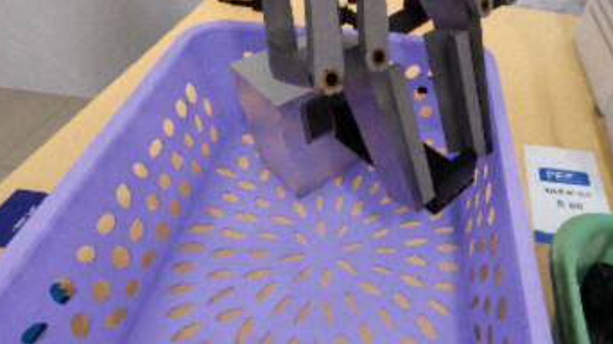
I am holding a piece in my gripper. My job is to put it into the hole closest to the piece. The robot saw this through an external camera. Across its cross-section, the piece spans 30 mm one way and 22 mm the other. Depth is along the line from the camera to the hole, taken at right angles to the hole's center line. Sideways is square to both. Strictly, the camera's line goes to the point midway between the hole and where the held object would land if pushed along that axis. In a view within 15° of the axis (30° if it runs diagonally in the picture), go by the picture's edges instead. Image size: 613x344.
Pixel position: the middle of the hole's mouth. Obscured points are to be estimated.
[333, 110]

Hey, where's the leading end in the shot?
[353, 111]

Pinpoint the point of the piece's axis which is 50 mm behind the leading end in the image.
[417, 156]

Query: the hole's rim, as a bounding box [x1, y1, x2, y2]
[305, 81, 357, 139]

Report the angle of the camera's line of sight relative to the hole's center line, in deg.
51°

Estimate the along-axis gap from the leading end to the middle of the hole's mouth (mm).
1 mm

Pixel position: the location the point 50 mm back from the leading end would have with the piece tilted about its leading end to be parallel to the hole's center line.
[418, 162]

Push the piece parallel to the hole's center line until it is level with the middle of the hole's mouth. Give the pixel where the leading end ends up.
[352, 110]

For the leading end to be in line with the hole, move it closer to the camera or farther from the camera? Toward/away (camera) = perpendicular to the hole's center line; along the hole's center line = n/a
closer

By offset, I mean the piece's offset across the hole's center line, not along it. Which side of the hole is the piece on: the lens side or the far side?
the far side

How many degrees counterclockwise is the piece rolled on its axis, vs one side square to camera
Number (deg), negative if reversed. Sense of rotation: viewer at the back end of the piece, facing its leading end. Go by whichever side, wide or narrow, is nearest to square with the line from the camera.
-35

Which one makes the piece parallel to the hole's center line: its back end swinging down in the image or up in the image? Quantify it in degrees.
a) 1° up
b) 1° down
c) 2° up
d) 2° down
d

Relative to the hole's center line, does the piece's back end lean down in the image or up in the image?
up

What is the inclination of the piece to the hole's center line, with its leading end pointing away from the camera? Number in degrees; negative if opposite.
+4

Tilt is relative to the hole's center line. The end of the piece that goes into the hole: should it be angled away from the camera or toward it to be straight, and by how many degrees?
Toward the camera, 4°

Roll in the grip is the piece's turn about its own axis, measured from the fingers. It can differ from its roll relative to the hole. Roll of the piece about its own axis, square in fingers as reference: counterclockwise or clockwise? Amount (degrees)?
counterclockwise, 1°

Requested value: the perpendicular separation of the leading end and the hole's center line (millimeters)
13 mm
